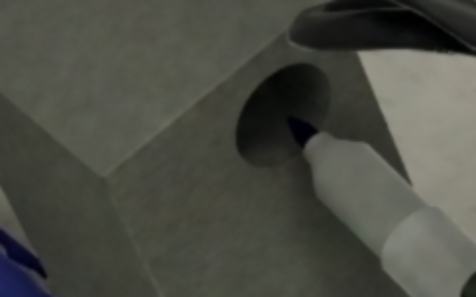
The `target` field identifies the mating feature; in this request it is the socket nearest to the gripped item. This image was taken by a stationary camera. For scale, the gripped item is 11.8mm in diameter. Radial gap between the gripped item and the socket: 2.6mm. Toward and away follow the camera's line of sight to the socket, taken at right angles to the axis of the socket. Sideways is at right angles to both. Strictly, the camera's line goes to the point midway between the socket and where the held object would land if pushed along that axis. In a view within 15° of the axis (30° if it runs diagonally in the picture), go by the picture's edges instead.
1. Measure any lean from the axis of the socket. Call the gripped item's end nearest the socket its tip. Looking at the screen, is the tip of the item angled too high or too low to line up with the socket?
Too high
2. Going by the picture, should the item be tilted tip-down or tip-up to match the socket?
tip-down
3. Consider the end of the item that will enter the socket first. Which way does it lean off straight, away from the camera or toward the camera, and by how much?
Toward the camera, 5°
